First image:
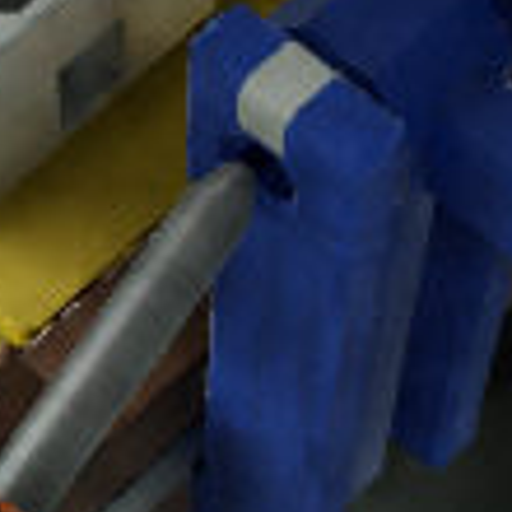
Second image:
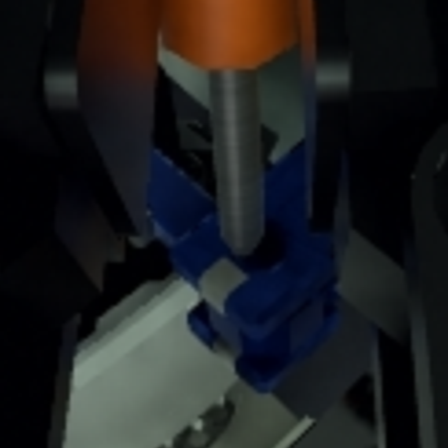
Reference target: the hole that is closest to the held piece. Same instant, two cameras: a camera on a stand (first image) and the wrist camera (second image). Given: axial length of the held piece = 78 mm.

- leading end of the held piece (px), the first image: [244, 170]
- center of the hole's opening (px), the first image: [257, 175]
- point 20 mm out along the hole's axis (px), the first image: [89, 325]
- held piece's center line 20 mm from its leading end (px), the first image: [108, 365]
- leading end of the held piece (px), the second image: [243, 250]
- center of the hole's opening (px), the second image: [261, 245]
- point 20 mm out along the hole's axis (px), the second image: [256, 165]
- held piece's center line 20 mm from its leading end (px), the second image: [237, 141]
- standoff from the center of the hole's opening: 0.0021 m
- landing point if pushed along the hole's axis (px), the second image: [244, 257]
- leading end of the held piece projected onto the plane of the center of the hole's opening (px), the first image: [261, 155]
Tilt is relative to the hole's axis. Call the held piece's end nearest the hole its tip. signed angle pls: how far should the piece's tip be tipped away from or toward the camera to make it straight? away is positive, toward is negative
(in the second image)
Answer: +14°
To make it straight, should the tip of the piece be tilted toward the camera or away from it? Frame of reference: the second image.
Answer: The tip should be tilted 14° away from the camera.
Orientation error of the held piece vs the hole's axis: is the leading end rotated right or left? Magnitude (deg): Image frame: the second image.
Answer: 1° left
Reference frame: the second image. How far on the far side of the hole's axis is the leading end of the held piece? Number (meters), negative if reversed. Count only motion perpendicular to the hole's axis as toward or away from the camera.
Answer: -0.0018
